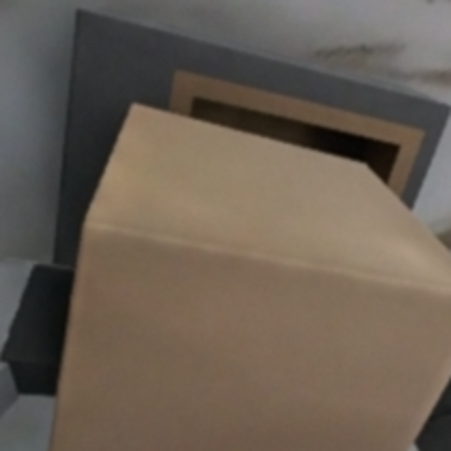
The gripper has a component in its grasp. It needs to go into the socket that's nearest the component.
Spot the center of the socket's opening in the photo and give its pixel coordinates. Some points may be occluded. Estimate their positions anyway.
(276, 218)
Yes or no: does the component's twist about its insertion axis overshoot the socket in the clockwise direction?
Yes
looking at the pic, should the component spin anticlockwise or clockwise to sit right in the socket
anticlockwise
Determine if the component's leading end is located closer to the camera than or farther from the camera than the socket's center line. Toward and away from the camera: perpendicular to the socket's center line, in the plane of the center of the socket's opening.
Closer
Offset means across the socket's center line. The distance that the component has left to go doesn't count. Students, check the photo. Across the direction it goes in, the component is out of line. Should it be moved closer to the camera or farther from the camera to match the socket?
Farther
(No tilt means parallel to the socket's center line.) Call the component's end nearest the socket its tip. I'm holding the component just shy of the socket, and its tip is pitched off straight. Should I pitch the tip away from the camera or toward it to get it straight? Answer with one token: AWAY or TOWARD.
AWAY
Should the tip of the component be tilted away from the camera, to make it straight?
Yes
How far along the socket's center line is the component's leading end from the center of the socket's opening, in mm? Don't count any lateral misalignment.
15.9 mm
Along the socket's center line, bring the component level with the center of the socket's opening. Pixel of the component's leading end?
(225, 214)
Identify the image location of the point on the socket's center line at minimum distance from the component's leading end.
(284, 242)
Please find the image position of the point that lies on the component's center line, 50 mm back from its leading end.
(242, 377)
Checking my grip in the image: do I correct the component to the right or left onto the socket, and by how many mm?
Right, 15.0 mm
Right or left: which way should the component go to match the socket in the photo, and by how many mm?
Right, 15.0 mm
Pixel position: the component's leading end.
(227, 238)
